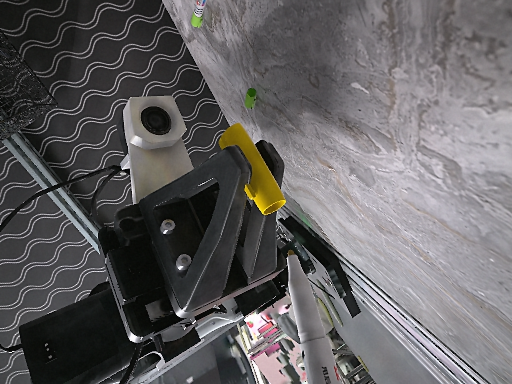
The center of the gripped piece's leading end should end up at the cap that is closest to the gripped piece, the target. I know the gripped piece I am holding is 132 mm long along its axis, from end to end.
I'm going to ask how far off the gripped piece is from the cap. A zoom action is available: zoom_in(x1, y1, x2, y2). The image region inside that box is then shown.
zoom_in(190, 180, 380, 370)
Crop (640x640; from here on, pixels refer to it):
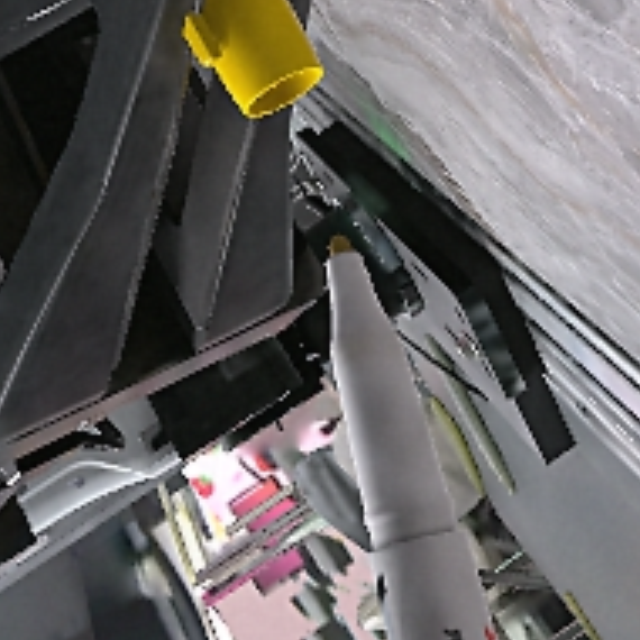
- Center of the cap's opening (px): (284, 92)
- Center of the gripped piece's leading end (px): (336, 235)
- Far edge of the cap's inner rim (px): (289, 101)
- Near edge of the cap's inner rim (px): (279, 82)
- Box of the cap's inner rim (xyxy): [249, 69, 319, 113]
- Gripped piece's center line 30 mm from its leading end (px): (409, 516)
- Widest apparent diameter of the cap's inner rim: 80 px
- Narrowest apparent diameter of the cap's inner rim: 22 px
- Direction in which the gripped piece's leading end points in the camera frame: [-0.19, -0.84, 0.50]
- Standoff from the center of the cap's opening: 17.6 mm
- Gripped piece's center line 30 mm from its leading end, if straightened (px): (480, 487)
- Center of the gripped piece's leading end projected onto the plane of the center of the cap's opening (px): (263, 106)
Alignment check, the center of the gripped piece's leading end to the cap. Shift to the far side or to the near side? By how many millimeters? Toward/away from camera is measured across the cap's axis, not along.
Near side, 0.8 mm
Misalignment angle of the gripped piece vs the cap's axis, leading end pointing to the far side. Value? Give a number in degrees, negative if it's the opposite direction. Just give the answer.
12
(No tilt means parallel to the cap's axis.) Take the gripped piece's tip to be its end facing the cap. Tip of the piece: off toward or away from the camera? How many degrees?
Away, 12°
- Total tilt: 18 degrees
